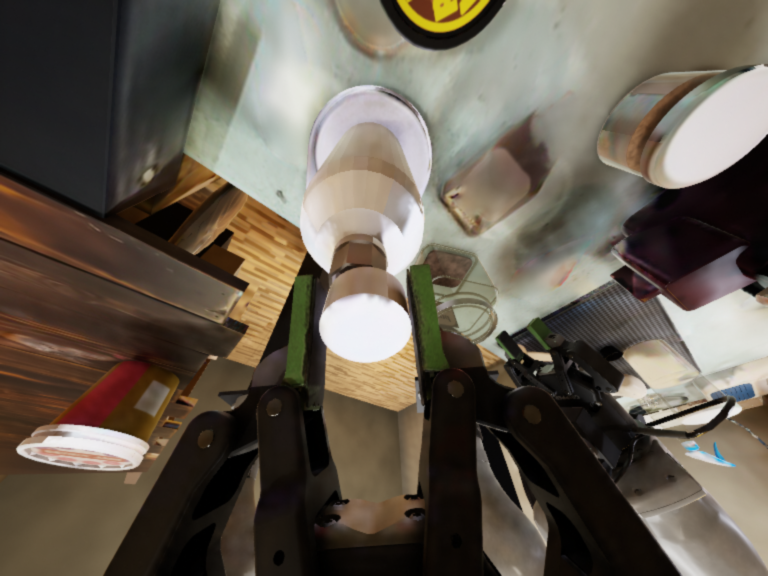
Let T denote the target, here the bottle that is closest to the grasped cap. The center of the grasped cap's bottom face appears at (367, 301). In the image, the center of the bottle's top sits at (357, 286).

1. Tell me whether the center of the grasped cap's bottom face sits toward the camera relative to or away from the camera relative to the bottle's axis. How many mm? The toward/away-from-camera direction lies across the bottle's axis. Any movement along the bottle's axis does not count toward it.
toward, 1 mm

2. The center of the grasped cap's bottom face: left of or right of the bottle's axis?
right

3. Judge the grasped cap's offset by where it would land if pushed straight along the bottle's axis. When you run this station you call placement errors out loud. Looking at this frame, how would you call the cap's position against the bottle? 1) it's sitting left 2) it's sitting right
2

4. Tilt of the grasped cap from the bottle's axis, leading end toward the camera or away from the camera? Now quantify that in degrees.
away, 8 deg
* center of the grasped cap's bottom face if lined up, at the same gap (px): (356, 301)
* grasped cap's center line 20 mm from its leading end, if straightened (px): (365, 339)
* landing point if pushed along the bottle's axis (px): (367, 286)
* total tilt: 8 deg
